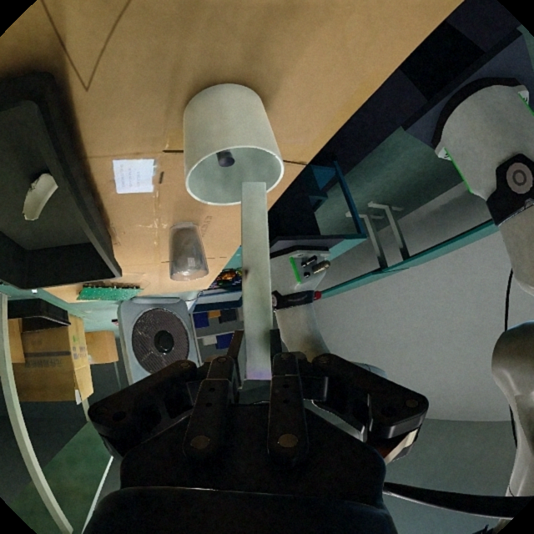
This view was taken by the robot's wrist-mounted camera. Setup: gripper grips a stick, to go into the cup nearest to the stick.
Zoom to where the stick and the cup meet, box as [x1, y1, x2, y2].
[140, 70, 340, 270]
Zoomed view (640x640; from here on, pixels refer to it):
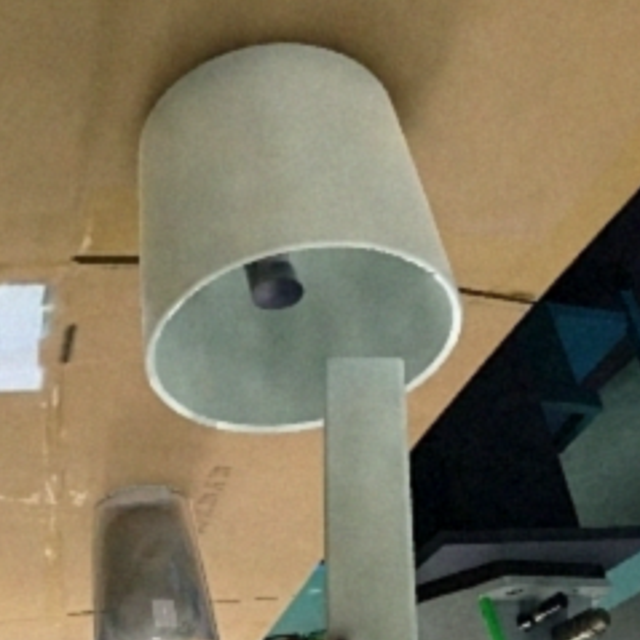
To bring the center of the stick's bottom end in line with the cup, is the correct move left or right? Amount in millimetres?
13.7 mm left
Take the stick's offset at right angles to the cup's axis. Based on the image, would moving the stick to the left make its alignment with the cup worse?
No
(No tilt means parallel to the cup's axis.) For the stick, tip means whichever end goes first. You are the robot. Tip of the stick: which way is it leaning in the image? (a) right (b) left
a
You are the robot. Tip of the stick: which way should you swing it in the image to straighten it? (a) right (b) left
b
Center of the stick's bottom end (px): (363, 360)
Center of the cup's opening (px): (306, 352)
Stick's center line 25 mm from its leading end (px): (364, 445)
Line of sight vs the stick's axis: 56 degrees
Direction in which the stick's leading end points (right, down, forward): [-0.04, -0.97, 0.24]
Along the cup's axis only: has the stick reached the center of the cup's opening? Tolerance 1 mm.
No
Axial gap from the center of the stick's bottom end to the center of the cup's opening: 5.8 mm
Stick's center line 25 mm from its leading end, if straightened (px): (382, 443)
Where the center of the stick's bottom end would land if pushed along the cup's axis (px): (358, 342)
